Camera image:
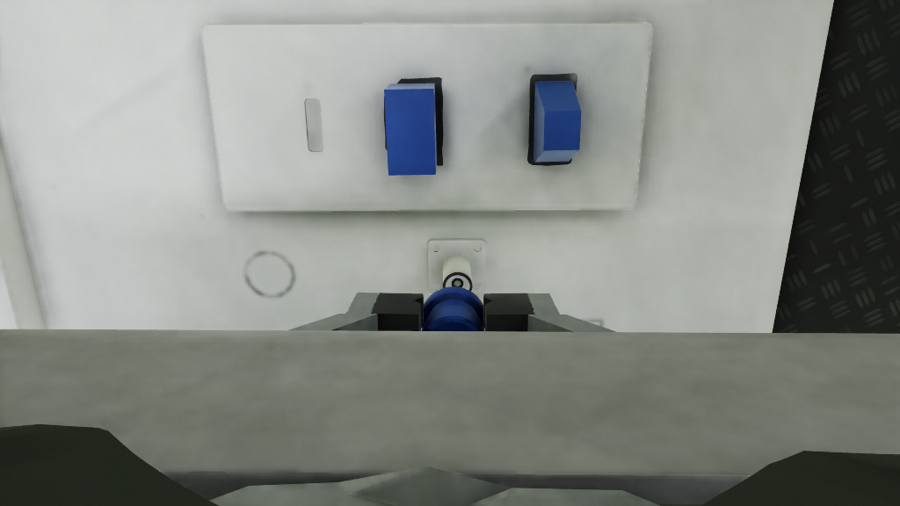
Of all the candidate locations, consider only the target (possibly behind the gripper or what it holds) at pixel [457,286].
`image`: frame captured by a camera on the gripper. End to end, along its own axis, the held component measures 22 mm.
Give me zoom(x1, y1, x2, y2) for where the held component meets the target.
zoom(350, 230, 530, 410)
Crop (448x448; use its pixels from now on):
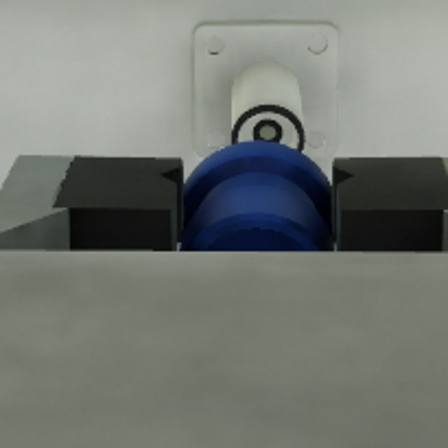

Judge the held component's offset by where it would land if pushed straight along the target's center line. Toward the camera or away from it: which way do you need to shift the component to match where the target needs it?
Away

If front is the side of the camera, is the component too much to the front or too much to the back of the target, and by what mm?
Too much to the front, 7 mm.

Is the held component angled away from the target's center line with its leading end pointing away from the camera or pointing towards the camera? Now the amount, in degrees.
0°
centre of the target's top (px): [268, 140]
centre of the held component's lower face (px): [257, 211]
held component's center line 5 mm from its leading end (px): [257, 235]
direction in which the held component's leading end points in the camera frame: [0.01, -0.33, 0.94]
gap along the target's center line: 0.033 m
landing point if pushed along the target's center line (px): [254, 86]
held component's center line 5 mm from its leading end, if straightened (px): [258, 235]
